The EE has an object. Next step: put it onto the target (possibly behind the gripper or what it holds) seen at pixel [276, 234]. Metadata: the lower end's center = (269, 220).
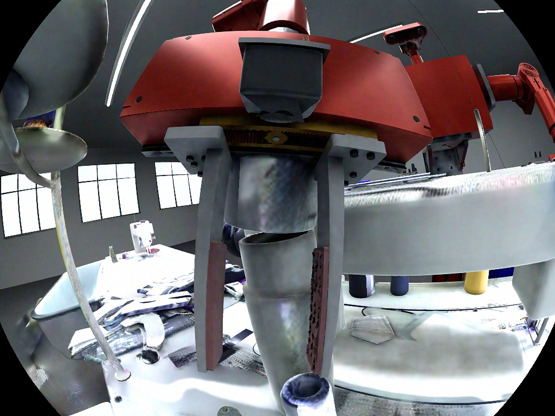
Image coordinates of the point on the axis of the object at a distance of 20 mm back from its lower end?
(271, 191)
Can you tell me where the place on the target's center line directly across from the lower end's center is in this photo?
(273, 219)
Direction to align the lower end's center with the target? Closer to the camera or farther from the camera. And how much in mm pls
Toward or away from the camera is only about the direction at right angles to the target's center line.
Hard to tell from this view: somewhere between 3.0 mm closer and 14.0 mm farther. A closer look or another angle would help.
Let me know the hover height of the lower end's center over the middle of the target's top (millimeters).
10.8
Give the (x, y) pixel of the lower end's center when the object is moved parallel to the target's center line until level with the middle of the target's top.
(272, 235)
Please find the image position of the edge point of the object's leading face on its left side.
(223, 217)
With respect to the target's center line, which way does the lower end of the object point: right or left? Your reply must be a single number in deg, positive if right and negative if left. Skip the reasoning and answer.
-13
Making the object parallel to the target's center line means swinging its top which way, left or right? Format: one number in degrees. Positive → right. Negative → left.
-13
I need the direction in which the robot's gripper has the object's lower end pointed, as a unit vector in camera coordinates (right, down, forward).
[-0.07, 0.99, 0.15]
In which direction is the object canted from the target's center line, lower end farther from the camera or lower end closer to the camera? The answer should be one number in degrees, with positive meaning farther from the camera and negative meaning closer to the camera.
7
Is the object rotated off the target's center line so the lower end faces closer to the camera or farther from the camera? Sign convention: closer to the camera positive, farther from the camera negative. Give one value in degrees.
-7
